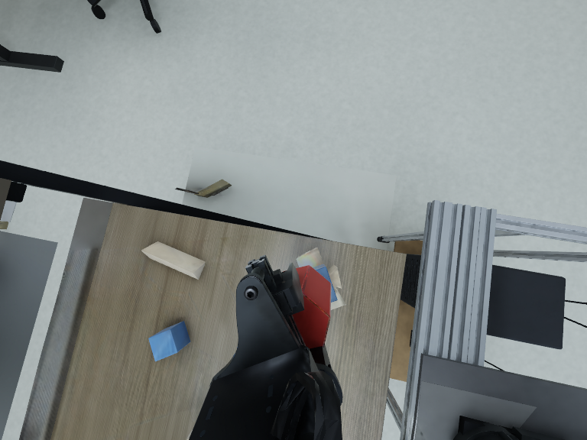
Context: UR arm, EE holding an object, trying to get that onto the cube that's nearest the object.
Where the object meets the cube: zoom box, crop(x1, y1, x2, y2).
crop(260, 240, 360, 340)
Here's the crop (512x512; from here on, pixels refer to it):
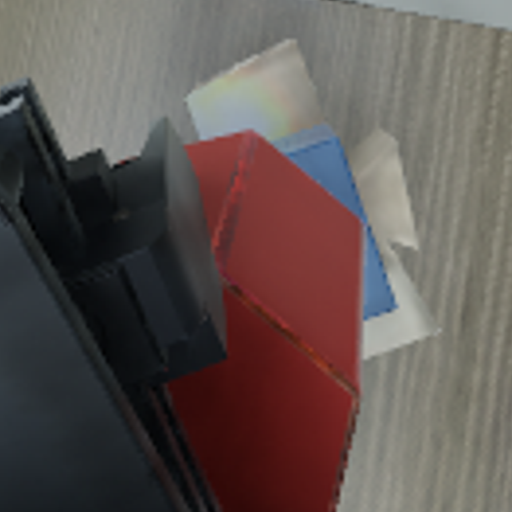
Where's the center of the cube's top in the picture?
(282, 250)
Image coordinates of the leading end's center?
(226, 258)
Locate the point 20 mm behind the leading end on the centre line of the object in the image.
(207, 333)
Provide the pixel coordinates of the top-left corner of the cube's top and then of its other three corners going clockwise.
(167, 192), (339, 135), (400, 310), (225, 368)
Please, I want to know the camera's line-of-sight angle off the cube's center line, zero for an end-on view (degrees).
10.9 degrees
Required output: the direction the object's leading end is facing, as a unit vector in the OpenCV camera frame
[0.18, -0.21, 0.96]
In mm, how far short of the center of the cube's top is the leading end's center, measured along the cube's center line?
Unclear when looking along the axis: roughly 3 to 24 mm. A side view would settle it.
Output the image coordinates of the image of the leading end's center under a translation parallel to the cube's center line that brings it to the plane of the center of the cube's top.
(229, 238)
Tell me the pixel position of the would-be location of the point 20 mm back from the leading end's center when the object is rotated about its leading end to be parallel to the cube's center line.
(223, 288)
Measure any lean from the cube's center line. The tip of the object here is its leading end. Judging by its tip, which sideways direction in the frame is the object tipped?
Right
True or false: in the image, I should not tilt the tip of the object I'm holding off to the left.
False
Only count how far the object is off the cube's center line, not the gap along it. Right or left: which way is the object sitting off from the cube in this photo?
left
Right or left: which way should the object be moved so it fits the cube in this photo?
right
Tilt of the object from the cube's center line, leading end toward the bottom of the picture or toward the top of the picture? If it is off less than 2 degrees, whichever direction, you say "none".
Up
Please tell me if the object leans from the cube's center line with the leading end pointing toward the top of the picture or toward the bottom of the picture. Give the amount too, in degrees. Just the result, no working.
Up, 18.5 degrees
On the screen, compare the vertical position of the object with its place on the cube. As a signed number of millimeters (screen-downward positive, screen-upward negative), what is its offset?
-2 mm
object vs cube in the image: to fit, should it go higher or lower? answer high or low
low
